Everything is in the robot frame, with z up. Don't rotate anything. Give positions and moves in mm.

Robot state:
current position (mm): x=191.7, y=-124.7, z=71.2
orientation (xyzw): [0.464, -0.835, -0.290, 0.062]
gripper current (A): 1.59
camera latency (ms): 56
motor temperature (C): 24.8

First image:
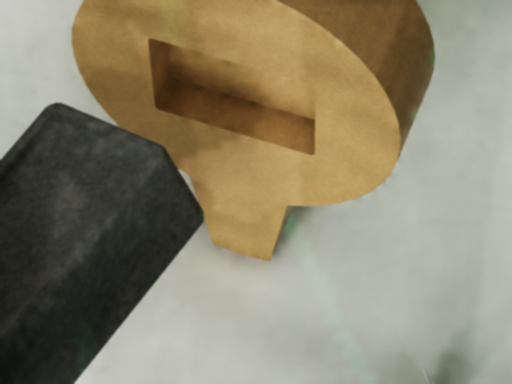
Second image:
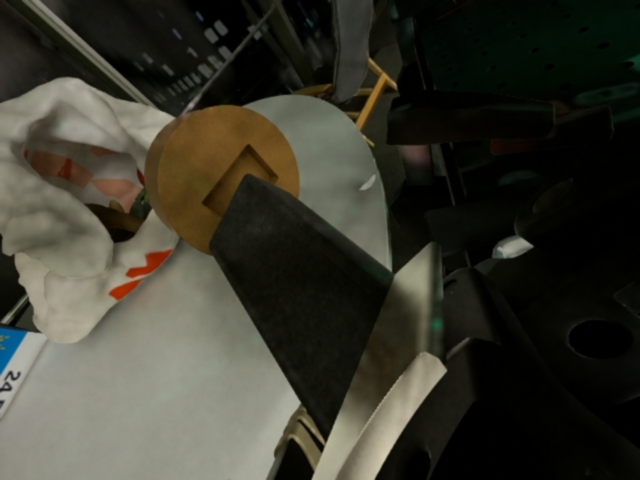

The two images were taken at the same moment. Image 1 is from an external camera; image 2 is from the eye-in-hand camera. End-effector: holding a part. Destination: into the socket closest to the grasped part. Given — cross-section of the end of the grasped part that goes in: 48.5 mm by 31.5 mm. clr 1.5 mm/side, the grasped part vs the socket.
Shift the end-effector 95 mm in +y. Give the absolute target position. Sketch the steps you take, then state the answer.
Now at x=191.7, y=-124.7, z=71.2
Move by x=0.0, y=95.0, z=0.0
x: 191.7 + 0.0 = 191.7
y: -124.7 + 95.0 = -29.7
z: 71.2 + 0.0 = 71.2
Answer: x=191.7, y=-29.7, z=71.2
